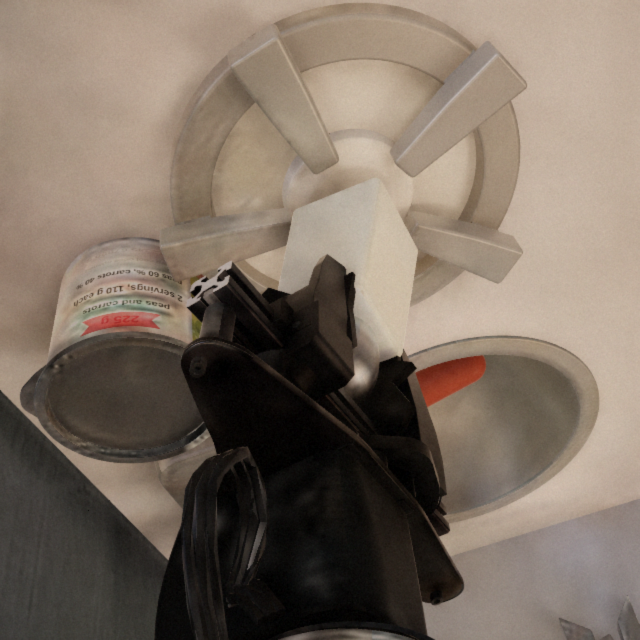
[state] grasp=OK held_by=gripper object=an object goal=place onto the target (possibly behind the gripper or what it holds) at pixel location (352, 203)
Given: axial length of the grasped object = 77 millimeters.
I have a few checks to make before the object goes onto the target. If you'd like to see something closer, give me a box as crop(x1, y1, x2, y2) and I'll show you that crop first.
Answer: crop(230, 90, 420, 280)
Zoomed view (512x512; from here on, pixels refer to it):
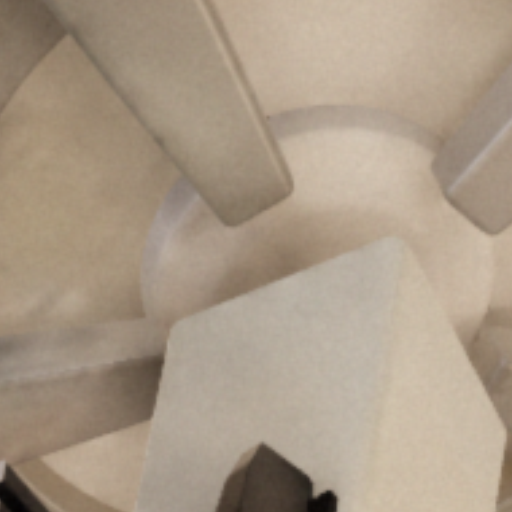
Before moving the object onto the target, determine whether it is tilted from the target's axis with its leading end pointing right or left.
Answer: Right
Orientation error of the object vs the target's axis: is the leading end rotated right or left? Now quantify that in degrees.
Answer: Right, 16°
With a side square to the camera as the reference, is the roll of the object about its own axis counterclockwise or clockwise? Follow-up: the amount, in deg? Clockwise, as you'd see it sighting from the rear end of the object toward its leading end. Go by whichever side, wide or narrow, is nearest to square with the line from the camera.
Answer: Counterclockwise, 35°
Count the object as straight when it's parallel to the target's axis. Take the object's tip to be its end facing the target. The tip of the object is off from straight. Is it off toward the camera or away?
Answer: away
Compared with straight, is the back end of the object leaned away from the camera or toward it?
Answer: Toward the camera
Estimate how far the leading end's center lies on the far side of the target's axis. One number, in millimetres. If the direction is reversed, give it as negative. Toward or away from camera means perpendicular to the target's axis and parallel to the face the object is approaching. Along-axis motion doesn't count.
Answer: -1.4
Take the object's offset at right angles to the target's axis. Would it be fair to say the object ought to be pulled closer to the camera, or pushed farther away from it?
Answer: pushed
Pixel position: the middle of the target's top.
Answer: (330, 306)
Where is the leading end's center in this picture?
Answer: (339, 382)
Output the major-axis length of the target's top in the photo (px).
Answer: 263 px
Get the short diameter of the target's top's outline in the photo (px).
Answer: 215 px
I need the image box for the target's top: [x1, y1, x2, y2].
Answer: [202, 188, 456, 414]
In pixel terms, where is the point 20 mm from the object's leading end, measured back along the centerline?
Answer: (323, 474)
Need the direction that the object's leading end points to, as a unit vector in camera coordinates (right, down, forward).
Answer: [0.14, -0.65, 0.75]
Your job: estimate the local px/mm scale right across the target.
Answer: 7.4
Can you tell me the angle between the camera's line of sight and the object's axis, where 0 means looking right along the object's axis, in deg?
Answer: 34°
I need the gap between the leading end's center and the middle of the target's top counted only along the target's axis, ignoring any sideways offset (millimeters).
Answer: 18.7 mm
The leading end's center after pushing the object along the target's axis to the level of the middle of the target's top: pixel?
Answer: (312, 304)
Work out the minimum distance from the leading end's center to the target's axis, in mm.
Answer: 2.6 mm
